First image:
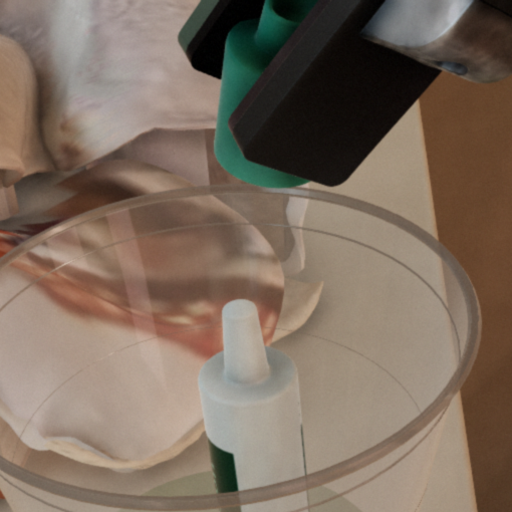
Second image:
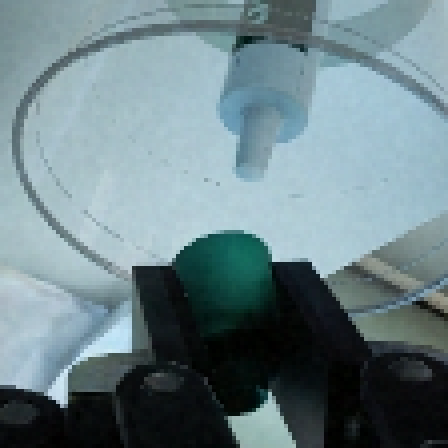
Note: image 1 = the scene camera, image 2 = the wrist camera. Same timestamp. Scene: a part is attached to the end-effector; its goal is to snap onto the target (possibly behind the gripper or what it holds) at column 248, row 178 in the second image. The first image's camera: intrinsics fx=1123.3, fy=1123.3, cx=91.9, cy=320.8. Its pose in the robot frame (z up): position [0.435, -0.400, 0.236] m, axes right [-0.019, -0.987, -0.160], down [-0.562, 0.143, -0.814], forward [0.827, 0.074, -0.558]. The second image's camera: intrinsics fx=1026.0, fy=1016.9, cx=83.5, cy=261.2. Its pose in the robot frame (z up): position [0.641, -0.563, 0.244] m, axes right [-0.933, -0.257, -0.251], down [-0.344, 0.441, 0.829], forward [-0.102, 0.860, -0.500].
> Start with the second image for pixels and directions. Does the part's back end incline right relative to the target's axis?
Yes
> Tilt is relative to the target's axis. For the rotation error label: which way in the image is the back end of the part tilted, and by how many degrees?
Right, 15°
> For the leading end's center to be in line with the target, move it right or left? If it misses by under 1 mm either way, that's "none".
Right
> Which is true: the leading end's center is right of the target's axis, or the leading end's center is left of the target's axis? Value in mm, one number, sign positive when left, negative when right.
1.8
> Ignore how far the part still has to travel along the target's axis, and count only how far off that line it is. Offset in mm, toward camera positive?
8.6 mm
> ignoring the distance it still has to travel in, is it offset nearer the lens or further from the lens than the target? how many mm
nearer the lens, 8.6 mm
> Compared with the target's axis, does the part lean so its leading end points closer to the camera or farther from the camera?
Farther
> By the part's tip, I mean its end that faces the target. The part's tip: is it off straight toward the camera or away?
Away, by 8°.
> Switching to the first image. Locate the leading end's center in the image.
(269, 156)
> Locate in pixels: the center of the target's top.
(238, 302)
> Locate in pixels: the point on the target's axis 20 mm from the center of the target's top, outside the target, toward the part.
(228, 201)
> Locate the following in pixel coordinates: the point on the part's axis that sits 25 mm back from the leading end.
(297, 21)
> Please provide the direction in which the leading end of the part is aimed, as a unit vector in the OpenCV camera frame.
[-0.05, 0.68, 0.73]
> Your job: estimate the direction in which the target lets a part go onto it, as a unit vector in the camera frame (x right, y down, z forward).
[0.16, 0.81, 0.56]
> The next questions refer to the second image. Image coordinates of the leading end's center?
(219, 261)
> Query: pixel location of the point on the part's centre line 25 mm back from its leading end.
(234, 387)
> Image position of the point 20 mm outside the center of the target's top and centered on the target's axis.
(228, 265)
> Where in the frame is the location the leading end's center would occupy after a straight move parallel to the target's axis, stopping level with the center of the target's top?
(244, 149)
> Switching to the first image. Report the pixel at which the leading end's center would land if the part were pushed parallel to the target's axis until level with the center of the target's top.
(279, 283)
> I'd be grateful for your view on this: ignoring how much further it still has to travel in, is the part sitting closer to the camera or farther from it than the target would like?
farther
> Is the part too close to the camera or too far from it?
Too far
